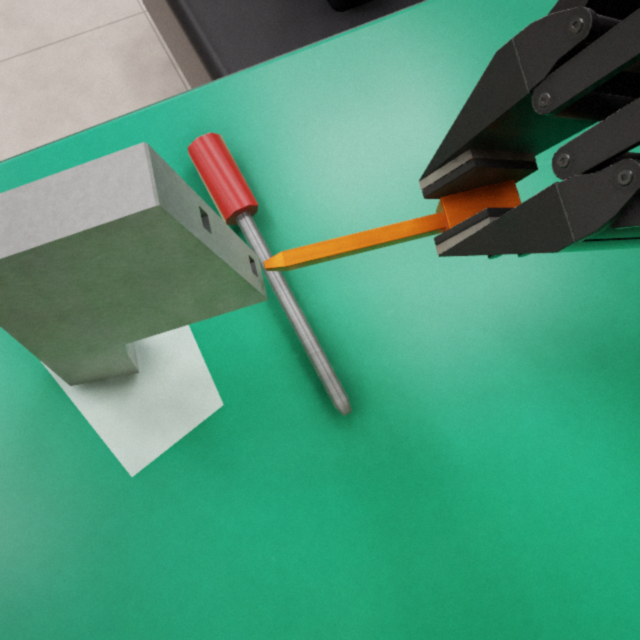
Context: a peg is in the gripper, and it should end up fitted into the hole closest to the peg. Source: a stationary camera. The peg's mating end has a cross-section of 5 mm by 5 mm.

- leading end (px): (264, 266)
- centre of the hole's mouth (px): (253, 266)
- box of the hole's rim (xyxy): [248, 254, 258, 278]
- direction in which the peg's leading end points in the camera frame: [-0.97, 0.24, 0.01]
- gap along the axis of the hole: 2.8 mm
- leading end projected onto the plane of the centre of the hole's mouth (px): (255, 269)
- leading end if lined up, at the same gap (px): (262, 263)
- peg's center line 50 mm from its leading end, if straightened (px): (429, 213)

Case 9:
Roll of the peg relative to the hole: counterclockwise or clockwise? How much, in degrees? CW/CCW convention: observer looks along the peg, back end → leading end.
Can't tell exactly from this view: probably between 14° clockwise and 14° counterclockwise. I'd look again from closer, or from another side.

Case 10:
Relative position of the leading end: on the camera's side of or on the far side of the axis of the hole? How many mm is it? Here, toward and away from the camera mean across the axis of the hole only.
far side, 1.8 mm

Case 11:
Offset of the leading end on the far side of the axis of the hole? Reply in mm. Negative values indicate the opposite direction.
1.8

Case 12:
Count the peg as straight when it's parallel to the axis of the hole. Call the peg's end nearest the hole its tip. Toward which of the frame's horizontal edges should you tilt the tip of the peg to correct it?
Toward the bottom edge

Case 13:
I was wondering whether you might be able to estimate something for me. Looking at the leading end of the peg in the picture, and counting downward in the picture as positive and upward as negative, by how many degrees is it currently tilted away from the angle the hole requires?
-4°

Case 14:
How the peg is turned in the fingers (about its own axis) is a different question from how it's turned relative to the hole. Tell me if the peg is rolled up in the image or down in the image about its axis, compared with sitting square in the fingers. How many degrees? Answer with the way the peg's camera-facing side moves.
Unclear from this view: probably between 21° up and 7° down. I'd look again from closer, or from another side.

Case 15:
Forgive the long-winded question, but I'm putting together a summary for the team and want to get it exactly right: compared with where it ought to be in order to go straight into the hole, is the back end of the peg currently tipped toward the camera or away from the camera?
Away

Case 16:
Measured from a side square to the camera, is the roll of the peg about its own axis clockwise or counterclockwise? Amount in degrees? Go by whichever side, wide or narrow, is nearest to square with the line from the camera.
Unclear from this view: somewhere between 30° clockwise and 2° clockwise. A closer look or another angle would help.
